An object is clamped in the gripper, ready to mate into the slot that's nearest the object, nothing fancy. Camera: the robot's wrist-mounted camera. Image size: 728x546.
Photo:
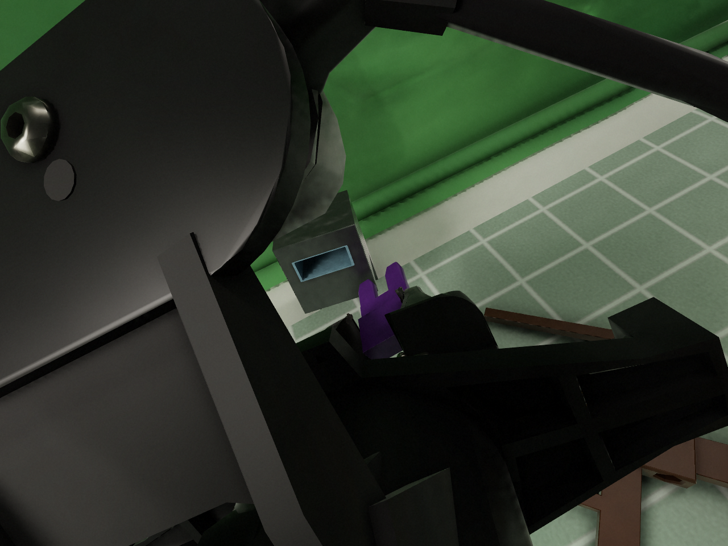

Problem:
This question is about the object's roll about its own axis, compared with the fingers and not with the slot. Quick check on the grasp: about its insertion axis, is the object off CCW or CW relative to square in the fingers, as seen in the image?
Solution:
CCW

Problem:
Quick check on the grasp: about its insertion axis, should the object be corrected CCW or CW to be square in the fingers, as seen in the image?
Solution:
CW

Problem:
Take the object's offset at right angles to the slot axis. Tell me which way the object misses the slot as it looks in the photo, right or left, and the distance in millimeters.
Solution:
Right, 26.7 millimeters

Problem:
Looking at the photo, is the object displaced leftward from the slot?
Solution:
No

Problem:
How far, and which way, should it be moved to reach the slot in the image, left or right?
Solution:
26.7 mm left

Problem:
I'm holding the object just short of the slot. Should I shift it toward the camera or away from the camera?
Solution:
I should shift it toward the camera.

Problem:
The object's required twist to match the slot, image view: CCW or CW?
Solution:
CW

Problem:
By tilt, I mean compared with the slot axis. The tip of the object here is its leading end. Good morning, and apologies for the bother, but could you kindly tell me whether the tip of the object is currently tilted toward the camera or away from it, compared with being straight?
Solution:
Toward

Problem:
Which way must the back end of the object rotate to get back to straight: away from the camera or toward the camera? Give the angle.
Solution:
Toward the camera, 4°

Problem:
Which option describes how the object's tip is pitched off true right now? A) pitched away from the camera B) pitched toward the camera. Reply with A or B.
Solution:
B
